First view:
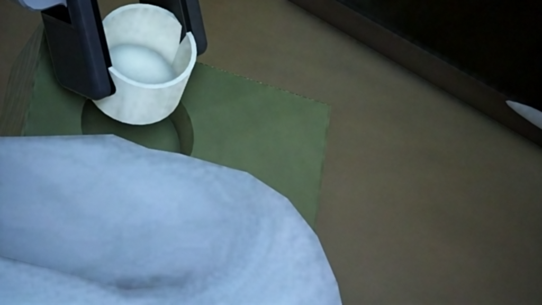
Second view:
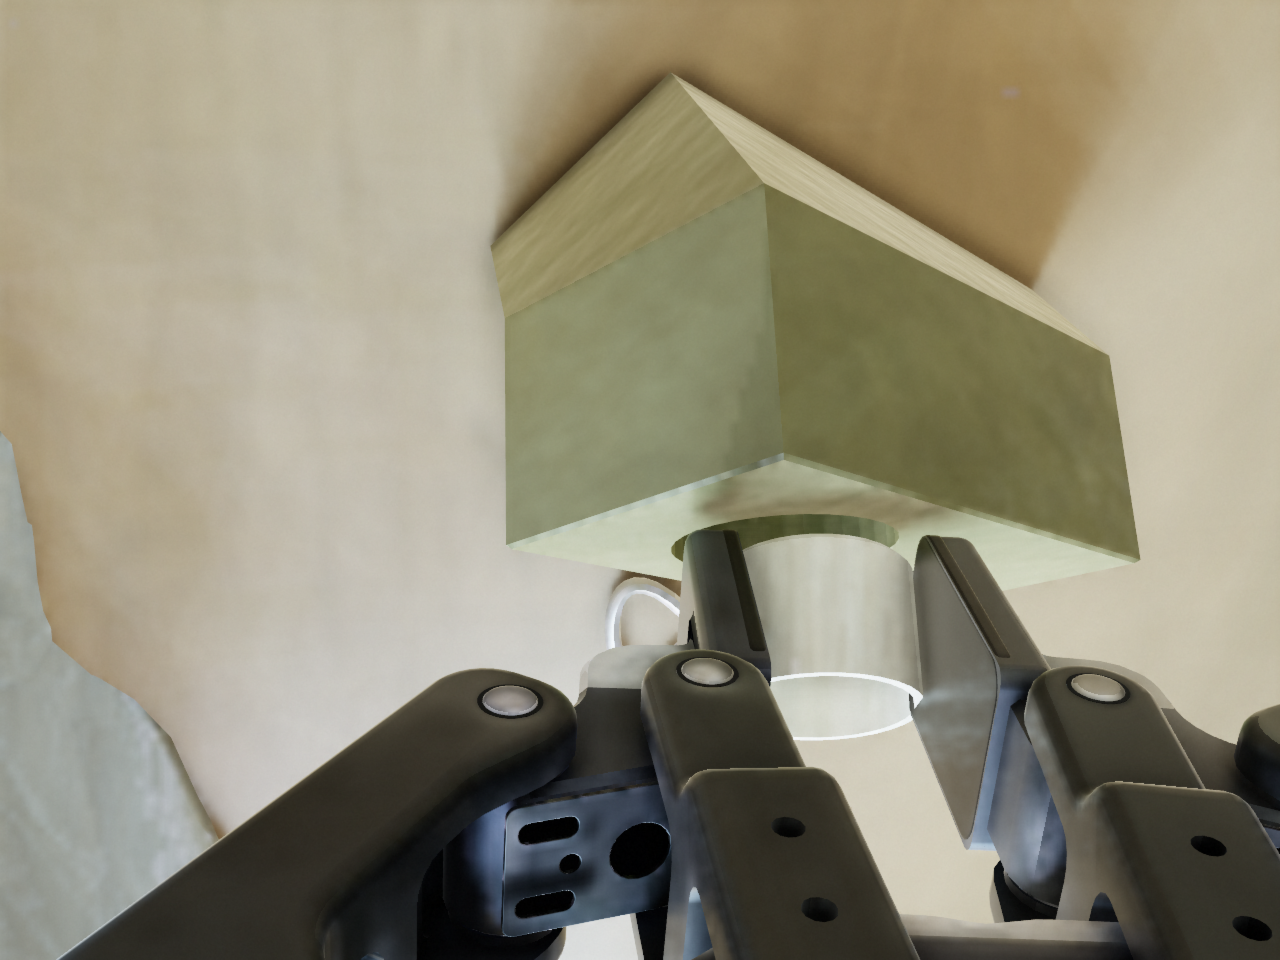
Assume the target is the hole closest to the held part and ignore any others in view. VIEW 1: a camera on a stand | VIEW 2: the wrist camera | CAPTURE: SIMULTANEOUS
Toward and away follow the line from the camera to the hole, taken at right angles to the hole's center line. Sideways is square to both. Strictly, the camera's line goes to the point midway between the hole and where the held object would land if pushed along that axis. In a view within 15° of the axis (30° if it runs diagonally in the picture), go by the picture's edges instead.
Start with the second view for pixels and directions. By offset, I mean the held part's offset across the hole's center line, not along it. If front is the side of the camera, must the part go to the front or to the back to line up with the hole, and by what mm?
To the back, 9.7 mm.

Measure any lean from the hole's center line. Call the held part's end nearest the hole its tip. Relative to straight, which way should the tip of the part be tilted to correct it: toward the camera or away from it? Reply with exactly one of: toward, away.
toward

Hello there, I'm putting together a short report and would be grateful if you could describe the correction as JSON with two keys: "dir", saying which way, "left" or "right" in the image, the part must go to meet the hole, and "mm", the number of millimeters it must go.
{"dir": "left", "mm": 3.6}

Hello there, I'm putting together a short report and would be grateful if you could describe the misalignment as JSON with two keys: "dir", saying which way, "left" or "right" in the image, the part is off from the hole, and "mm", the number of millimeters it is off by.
{"dir": "right", "mm": 3.6}
